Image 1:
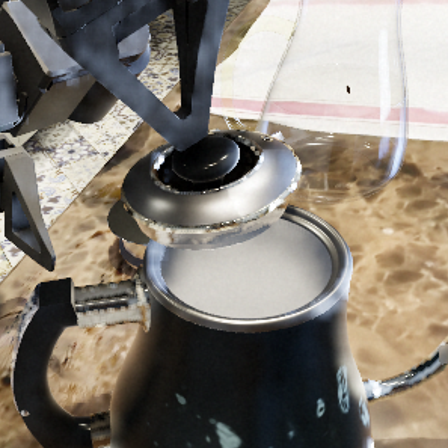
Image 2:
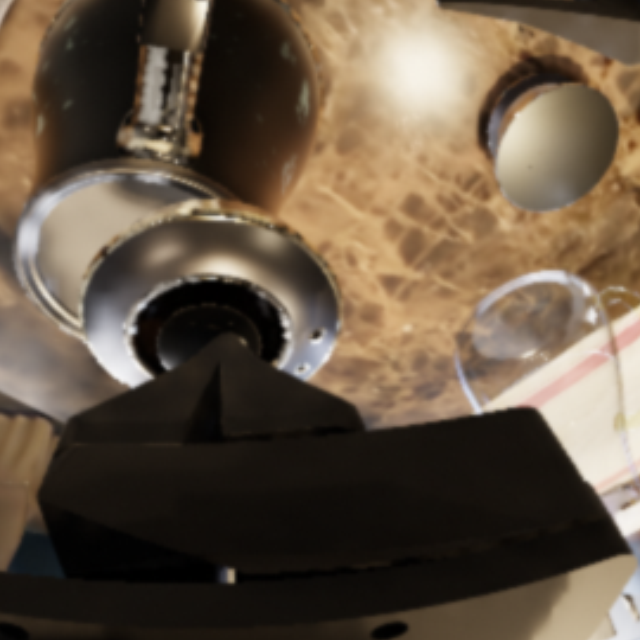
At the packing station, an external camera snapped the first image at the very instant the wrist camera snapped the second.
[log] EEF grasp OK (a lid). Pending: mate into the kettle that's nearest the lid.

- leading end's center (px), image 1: (210, 203)
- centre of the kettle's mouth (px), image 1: (243, 253)
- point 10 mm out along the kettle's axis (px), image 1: (244, 235)
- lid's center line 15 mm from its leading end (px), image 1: (206, 175)
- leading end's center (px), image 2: (211, 293)
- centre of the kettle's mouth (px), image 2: (138, 278)
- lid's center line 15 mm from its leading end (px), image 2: (209, 325)
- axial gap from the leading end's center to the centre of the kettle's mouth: 12.9 mm
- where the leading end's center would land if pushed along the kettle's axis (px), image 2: (213, 266)
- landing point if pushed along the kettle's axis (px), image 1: (209, 226)
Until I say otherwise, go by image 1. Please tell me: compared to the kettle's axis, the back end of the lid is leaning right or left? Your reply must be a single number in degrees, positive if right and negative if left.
-6
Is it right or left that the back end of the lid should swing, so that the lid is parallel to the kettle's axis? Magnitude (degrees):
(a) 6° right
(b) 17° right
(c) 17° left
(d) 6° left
a
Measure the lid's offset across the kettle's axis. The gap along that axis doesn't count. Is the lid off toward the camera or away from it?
away
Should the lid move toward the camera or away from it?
toward
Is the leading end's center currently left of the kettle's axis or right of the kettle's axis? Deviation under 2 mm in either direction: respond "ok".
left
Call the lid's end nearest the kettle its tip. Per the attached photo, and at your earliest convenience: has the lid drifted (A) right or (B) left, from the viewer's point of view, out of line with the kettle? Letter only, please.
B
